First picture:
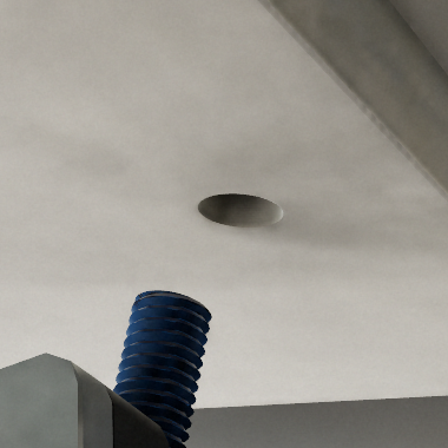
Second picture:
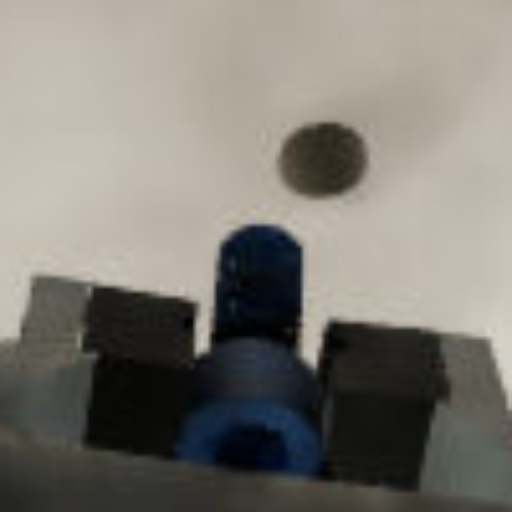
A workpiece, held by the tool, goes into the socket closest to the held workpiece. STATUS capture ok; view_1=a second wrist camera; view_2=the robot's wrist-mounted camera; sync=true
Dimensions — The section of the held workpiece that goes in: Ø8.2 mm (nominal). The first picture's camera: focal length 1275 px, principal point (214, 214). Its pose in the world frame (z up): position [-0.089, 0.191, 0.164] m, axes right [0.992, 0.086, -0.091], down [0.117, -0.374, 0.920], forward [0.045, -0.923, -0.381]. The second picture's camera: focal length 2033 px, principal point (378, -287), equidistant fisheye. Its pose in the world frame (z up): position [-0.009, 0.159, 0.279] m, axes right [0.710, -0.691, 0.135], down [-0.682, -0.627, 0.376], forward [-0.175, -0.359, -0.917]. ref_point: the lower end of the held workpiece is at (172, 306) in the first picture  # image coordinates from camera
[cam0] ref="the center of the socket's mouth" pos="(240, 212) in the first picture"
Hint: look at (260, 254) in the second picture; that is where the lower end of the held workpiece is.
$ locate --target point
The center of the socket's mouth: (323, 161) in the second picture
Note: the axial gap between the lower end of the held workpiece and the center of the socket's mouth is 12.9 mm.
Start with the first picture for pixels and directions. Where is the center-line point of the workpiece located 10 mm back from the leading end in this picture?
(153, 397)
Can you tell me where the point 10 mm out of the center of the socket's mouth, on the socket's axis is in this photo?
(232, 299)
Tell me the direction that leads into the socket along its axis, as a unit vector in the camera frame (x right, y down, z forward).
[0.09, -0.92, 0.38]
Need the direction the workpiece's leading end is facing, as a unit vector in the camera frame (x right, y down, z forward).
[0.17, -0.86, 0.47]
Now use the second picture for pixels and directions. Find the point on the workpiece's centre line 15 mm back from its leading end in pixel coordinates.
(252, 354)
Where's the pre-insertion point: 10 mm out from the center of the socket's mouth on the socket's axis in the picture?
(334, 219)
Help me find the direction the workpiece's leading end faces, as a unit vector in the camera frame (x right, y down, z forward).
[0.00, -0.37, 0.93]
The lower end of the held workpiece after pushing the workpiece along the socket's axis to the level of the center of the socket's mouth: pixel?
(249, 177)
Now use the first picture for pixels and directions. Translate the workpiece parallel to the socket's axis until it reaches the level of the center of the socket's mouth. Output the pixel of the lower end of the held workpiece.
(185, 190)
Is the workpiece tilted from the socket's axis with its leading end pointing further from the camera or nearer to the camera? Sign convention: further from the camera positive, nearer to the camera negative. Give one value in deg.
6
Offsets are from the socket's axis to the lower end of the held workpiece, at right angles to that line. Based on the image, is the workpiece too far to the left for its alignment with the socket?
Yes
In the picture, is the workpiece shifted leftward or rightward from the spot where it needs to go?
It's shifted leftward.
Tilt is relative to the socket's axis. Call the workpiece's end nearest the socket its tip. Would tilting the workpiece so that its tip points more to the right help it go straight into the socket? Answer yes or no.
no
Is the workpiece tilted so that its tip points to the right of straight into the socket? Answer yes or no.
yes
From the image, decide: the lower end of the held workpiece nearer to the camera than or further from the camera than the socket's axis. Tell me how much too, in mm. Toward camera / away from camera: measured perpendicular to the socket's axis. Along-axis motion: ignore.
Nearer, 4.5 mm
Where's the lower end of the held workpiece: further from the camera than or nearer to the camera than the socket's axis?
Nearer
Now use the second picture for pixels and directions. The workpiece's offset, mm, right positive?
-7.6 mm
